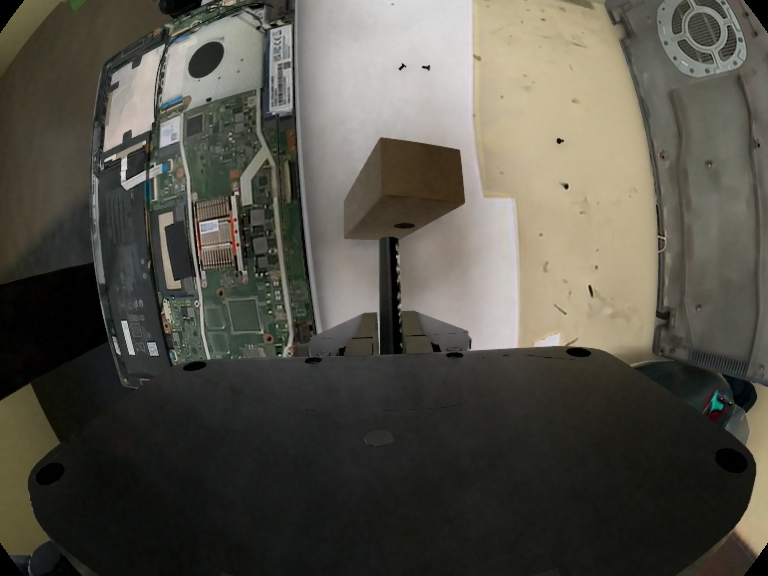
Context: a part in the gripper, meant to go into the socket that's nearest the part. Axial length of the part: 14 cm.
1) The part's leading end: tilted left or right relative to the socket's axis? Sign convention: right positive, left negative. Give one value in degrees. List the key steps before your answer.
Leading end at (388, 239)
30 mm back along its center line: (390, 304)
If it were straight, that would be at (390, 304)
The difference has a component of 0.6 px right
At about 2.2 px/mm, that's 0.6 / 2.2 = 0.3 mm
Its rear end leans asin(0.3 / 30) = 1° that way, so its leading end points left
=> -1
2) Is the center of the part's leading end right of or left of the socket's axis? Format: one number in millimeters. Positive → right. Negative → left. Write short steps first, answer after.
Leading end at (388, 239), socket at (404, 225)
Gap along the axis ≈ 6.8 mm
Pushed straight in, it lands at (388, 225)
Its miss has a component of 16.1 px left
Scale that way ≈ 2.12 px/mm
Offset = 16.1 / 2.12 = 7.6 mm
=> -7.6
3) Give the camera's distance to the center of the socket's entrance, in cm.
15.2 cm
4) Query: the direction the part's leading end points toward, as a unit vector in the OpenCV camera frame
[-0.03, -0.99, 0.13]
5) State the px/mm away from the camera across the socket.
0.5
